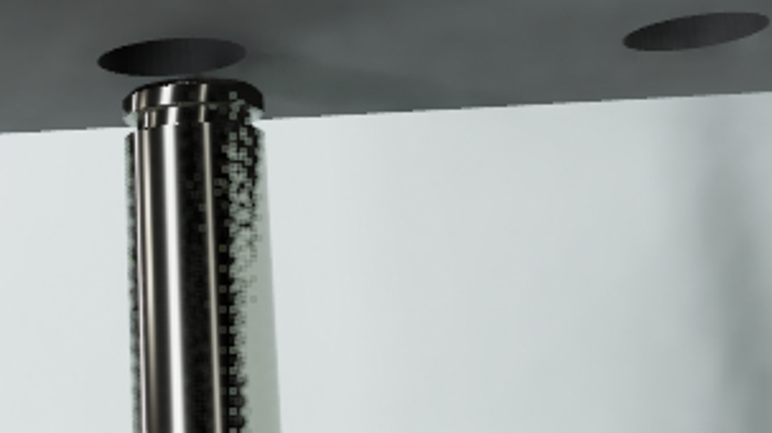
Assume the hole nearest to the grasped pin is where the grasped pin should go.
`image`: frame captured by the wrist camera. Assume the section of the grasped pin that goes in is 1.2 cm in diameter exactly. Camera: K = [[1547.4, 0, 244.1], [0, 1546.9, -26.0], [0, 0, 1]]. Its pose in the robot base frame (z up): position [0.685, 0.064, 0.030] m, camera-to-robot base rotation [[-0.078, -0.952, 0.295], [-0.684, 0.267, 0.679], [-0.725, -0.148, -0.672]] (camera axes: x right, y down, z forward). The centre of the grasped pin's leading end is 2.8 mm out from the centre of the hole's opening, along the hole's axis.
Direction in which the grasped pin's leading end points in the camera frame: [-0.05, -0.95, 0.30]

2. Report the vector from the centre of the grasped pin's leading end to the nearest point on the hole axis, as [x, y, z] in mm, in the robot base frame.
[0.0, -0.2, 2.2]

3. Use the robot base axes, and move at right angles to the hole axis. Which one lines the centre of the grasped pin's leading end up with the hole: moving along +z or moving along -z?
+z

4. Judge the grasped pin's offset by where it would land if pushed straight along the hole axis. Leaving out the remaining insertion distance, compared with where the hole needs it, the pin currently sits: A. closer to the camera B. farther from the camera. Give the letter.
B

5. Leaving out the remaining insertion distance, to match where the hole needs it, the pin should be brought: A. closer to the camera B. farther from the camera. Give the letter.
A

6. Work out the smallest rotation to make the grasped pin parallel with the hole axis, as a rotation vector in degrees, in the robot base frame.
[0, -1, 1]
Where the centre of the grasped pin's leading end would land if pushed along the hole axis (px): (190, 61)
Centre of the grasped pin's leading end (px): (193, 92)
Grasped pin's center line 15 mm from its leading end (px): (200, 269)

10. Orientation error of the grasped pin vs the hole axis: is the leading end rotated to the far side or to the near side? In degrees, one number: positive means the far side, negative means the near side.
0
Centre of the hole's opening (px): (172, 58)
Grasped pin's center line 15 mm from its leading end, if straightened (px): (205, 269)
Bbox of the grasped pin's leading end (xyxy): [123, 75, 262, 108]

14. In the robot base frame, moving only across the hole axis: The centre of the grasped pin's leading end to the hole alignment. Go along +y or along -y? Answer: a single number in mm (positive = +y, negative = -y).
0
